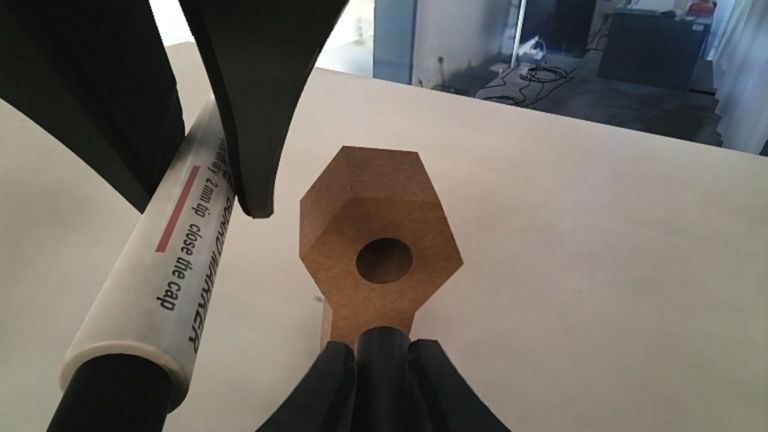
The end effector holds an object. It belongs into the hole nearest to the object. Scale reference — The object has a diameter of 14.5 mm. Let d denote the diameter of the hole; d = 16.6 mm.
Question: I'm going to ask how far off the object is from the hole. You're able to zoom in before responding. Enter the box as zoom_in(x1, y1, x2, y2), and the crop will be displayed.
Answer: zoom_in(280, 152, 560, 432)
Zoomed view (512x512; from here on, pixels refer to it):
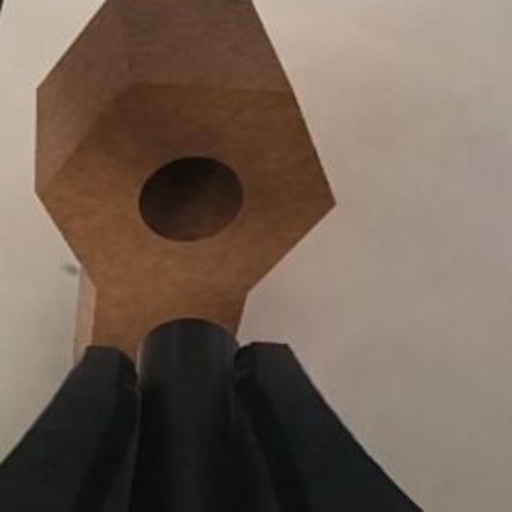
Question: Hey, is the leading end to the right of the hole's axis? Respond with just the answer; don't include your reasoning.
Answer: no
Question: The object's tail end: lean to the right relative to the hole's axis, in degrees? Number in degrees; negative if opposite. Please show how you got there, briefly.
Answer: Leading end at x=189, y=354
20 mm back along its center line: x=187, y=479
If it were straight, that would be at x=212, y=478
The difference has a component of 24.7 px to the left
At about 8.29 px/mm, that's 24.7 / 8.29 = 3.0 mm
Its tail end leans asin(3.0 / 20) = 9° that way, so its leading end points to the right
So: -9
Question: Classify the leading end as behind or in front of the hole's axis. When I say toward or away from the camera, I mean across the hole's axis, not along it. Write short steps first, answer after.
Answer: Leading end at x=189, y=354, hole at x=191, y=200
Gap along the axis ≈ 23.9 mm
Pushed straight in, it lands at x=169, y=243
Its miss has a component of 38.1 px away from the viewer
Scale that way ≈ 4.88 px/mm
Offset = 38.1 / 4.88 = 7.8 mm
So: behind
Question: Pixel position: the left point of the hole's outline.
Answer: x=139, y=211
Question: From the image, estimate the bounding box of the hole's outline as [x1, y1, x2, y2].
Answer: [138, 156, 243, 241]
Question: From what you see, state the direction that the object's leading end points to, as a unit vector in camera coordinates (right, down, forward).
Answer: [0.01, -0.53, 0.85]
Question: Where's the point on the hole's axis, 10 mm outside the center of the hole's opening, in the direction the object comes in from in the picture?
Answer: x=200, y=241
